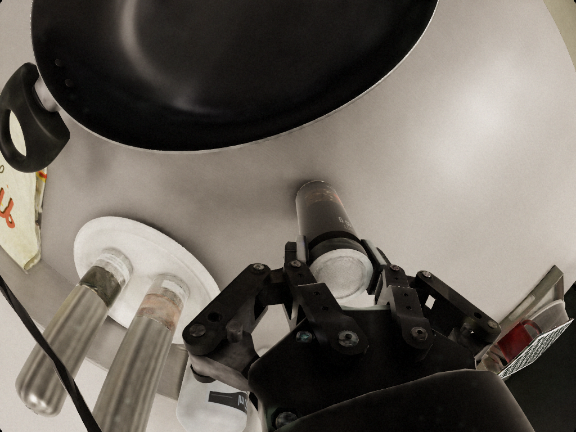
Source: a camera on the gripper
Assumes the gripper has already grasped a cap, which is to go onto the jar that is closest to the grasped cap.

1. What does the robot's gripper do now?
Tilt the cap's back end 4 degrees away from the viewer, pivoting on its leading end. Then push it straight on.

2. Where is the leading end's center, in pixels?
(336, 266)

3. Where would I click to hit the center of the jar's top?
(333, 257)

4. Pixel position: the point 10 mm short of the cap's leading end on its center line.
(339, 276)

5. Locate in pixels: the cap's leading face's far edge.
(342, 288)

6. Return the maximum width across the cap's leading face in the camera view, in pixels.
65

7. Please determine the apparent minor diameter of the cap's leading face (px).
51

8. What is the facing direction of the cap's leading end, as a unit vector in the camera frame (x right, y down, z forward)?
[-0.01, -0.41, 0.91]

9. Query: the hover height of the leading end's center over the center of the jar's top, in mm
9.4

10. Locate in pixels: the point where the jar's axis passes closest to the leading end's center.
(336, 266)

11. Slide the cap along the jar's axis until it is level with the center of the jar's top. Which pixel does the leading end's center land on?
(333, 256)
